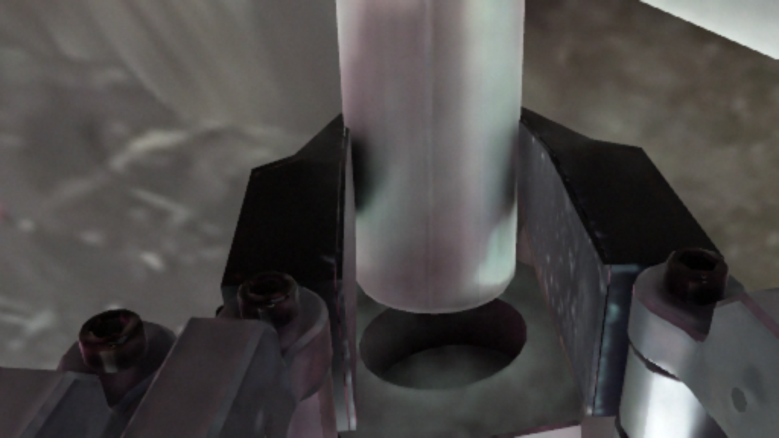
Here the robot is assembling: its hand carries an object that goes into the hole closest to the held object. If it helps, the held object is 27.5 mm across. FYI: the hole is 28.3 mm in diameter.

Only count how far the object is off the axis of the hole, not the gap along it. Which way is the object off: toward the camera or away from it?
Away from the camera, 6 mm.
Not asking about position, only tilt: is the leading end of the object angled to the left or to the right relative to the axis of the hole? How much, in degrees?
left, 7 degrees
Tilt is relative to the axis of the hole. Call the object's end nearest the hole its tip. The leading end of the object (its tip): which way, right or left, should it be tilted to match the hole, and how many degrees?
Right, 7°
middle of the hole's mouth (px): (442, 335)
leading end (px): (433, 273)
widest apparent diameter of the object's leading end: 161 px
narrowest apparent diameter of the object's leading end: 78 px
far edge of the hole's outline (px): (435, 292)
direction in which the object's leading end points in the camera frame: [0.04, 0.91, 0.42]
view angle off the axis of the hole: 56 degrees
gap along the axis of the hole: 9 mm
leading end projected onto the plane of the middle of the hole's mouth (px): (439, 315)
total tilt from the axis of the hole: 7 degrees
